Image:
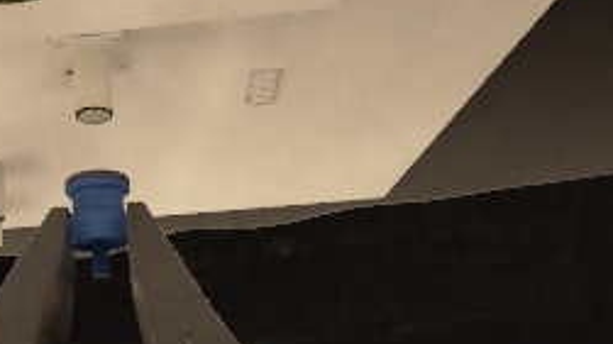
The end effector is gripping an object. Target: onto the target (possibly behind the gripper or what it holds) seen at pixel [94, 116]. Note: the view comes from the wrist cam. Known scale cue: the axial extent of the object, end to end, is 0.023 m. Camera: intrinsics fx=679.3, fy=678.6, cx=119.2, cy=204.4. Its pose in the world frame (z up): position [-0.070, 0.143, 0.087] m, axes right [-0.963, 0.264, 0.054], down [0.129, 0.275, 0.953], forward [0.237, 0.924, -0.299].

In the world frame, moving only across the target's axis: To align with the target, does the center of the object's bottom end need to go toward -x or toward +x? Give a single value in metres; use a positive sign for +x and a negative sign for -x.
-0.0021
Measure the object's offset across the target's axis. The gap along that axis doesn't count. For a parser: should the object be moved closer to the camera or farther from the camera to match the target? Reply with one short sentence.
It should be moved closer to the camera.
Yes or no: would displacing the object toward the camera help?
Yes
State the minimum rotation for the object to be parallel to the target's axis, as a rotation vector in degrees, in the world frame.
[-1, 0, 0]
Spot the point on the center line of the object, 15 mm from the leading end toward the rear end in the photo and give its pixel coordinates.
(99, 243)
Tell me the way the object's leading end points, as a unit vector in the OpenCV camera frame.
[-0.05, -0.95, 0.31]
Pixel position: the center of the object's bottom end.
(97, 179)
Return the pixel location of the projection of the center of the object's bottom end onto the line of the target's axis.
(97, 168)
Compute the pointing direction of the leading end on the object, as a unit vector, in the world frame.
[0.00, 0.02, -1.00]
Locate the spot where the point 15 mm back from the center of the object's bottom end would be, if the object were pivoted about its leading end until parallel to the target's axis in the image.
(100, 243)
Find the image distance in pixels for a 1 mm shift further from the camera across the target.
1.9
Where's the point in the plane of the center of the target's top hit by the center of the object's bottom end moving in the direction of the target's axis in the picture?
(94, 130)
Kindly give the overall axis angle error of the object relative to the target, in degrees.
1
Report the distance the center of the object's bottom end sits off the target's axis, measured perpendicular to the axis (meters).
0.0073
